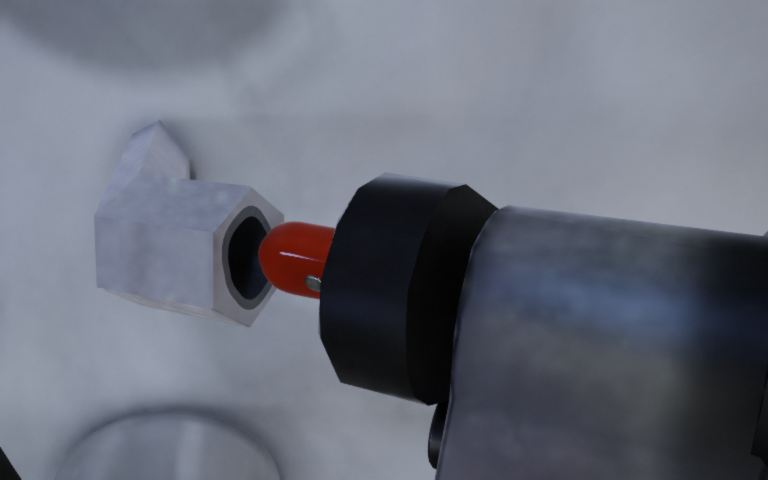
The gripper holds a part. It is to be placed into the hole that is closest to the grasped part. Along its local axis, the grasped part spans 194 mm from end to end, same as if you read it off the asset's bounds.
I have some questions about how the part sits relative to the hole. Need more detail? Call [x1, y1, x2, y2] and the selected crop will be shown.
[190, 150, 350, 310]
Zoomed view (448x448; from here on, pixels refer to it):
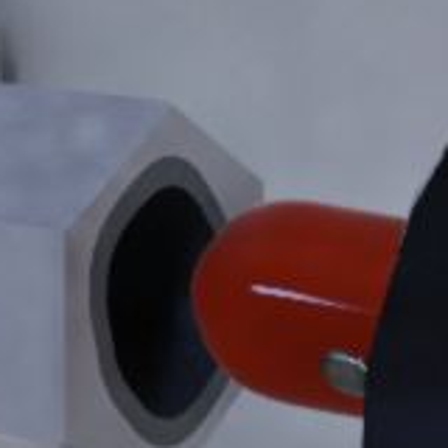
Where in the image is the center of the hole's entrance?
[171, 303]
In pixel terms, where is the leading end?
[206, 288]
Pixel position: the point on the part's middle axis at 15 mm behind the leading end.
[365, 314]
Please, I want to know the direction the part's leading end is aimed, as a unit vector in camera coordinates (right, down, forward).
[-0.92, -0.14, 0.37]
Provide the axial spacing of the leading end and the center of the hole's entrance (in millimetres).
5.2 mm
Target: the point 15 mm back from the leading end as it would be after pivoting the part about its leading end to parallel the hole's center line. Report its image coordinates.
[364, 311]
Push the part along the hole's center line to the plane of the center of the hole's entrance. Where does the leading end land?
[153, 280]
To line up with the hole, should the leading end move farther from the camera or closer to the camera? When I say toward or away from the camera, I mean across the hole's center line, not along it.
farther
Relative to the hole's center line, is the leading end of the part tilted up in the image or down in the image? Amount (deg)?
up, 1 deg
